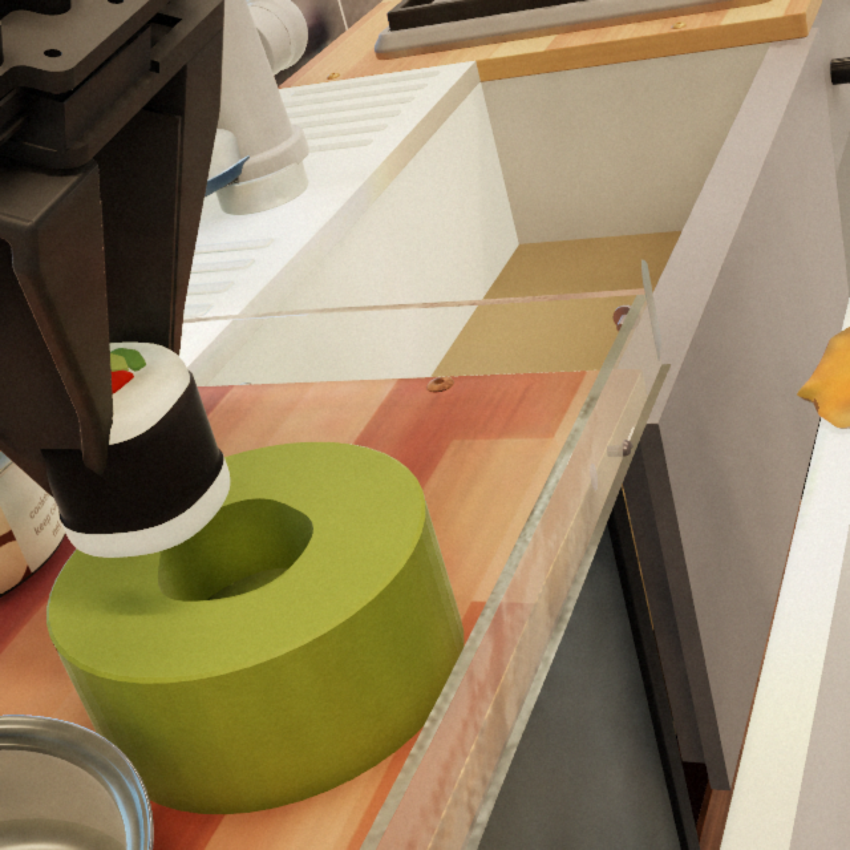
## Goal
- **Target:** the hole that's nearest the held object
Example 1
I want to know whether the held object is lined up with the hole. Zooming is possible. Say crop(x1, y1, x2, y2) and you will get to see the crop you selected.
crop(0, 240, 500, 740)
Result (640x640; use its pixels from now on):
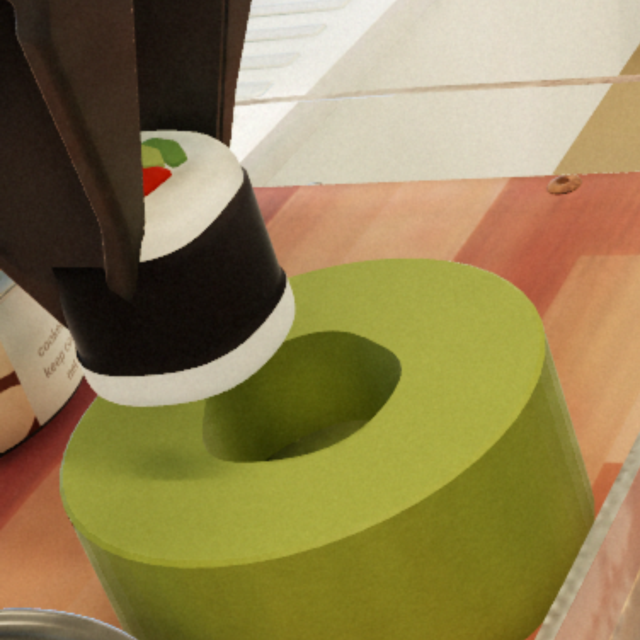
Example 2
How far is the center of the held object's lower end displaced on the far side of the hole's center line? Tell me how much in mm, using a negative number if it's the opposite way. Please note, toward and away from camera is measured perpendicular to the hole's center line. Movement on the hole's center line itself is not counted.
-6.6
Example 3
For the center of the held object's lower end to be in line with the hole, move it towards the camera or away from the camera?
away
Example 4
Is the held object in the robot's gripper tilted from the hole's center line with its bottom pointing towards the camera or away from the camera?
away
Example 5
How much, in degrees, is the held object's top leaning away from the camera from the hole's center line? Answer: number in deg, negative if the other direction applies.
-5
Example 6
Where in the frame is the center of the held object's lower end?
(194, 340)
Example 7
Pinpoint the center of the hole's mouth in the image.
(300, 393)
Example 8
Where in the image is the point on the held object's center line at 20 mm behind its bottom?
(154, 235)
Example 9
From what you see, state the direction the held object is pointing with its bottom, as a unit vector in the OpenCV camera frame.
[0.20, 0.81, 0.55]
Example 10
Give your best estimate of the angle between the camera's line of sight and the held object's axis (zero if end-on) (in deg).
57°
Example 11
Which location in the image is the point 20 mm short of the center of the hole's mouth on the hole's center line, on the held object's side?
(261, 292)
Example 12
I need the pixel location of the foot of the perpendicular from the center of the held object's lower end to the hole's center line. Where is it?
(261, 292)
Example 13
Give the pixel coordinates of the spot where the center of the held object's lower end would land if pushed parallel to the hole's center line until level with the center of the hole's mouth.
(237, 441)
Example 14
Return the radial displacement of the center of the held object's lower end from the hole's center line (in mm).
14.0 mm
